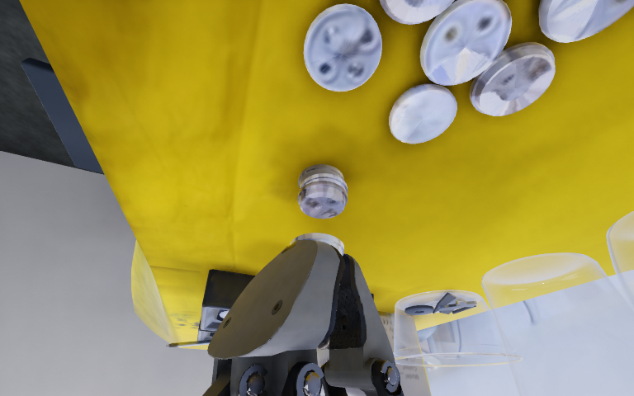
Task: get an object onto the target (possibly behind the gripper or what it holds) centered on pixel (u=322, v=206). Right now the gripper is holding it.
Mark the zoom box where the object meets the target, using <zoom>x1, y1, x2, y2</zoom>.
<zoom>270, 160, 370, 260</zoom>
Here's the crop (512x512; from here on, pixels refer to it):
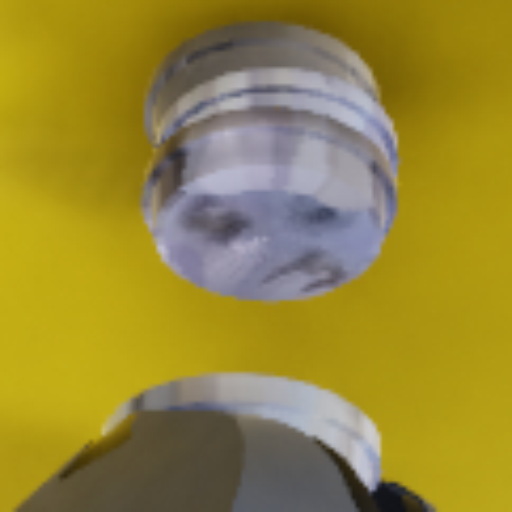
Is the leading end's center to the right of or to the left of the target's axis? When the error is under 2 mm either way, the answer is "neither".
left
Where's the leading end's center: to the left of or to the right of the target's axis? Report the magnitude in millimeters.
2.4 mm left
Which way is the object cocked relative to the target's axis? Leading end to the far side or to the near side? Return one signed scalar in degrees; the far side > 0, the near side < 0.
0.5
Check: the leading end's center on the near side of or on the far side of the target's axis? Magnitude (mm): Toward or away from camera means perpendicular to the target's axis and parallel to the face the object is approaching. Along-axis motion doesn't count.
4.9 mm to the far side
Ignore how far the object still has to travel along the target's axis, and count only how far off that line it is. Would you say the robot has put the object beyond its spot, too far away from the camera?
Yes
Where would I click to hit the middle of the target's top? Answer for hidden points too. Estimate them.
(268, 238)
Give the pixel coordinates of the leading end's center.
(240, 441)
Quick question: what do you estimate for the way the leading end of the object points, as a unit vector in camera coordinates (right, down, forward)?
[0.03, -0.78, 0.63]
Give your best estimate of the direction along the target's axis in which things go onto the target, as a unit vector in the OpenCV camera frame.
[0.02, -0.78, 0.62]
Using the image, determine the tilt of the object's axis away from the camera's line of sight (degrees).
62.2
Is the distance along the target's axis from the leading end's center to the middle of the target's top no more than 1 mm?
no
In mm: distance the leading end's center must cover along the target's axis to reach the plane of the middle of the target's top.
20.0 mm
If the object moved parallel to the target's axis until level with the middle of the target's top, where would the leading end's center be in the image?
(244, 266)
